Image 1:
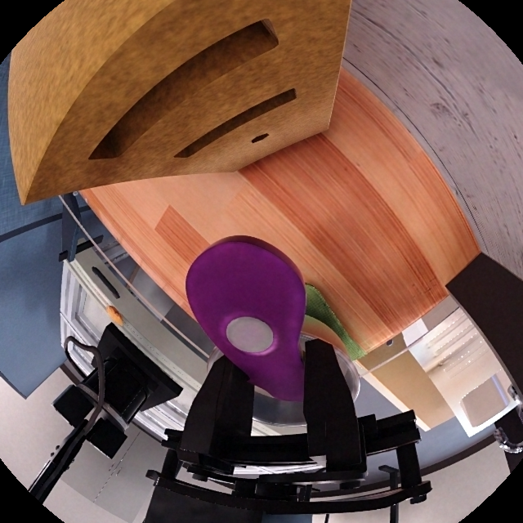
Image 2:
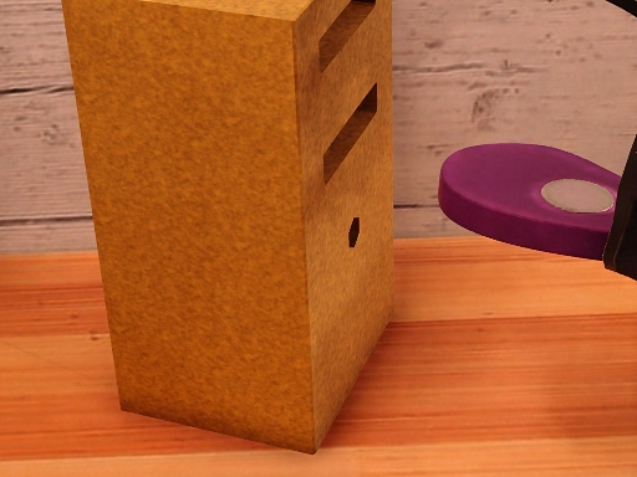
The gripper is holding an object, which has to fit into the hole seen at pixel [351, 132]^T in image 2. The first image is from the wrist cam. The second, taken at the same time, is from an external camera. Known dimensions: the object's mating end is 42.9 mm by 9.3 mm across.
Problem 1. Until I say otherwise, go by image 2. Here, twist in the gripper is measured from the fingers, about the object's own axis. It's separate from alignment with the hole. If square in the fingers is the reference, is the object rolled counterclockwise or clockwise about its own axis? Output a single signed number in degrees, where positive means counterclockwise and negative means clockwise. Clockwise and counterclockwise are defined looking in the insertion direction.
-3
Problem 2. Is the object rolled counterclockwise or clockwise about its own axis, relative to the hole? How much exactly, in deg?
Clockwise, 6°
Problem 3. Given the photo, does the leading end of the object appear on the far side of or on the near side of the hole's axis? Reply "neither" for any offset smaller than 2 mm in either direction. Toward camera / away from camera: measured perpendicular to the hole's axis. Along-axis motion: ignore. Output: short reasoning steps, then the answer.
Image 2: leading end at (442, 174), hole at (351, 132)
Image 1: leading end at (217, 241), hole at (232, 124)
Let g be the gap along the axis, d the offset away from image 2's camera, and s the offset downward in image 2
s ≈ 7.2 mm
In image 2 it looks 25.0 mm out along the axis: 0.95 g + 0.3 d = 25.0
In image 1 it looks -21.1 mm across the axis (right is positive): 0.95 d - 0.31 s = -21.1
Solving: g = 32.6 mm, d = -19.9 mm
So: Near side
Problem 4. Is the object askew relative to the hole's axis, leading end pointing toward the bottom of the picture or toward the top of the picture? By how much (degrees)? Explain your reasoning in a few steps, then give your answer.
Leading end at (442, 174)
30 mm back along its center line: (555, 198)
If it were straight, that would be at (556, 192)
The difference has a component of 5.5 px toward the bottom of the picture
At about 3.96 px/mm, that's 5.5 / 3.96 = 1.4 mm
Its rear end leans asin(1.4 / 30) = 3° that way, so its leading end points toward the top of the picture
So: Up, 3°
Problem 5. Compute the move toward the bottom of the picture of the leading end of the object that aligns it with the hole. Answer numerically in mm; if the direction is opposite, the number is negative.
-7.2
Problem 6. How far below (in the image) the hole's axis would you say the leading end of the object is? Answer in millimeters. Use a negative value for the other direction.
+7.2
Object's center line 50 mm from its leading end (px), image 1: (274, 351)
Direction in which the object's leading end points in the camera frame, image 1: [-0.40, -0.87, -0.30]
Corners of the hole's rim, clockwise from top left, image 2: (376, 80), (377, 111), (324, 187), (322, 154)
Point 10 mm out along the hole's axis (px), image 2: (385, 137)
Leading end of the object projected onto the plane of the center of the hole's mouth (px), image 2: (324, 154)
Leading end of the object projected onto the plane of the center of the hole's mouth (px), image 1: (175, 155)
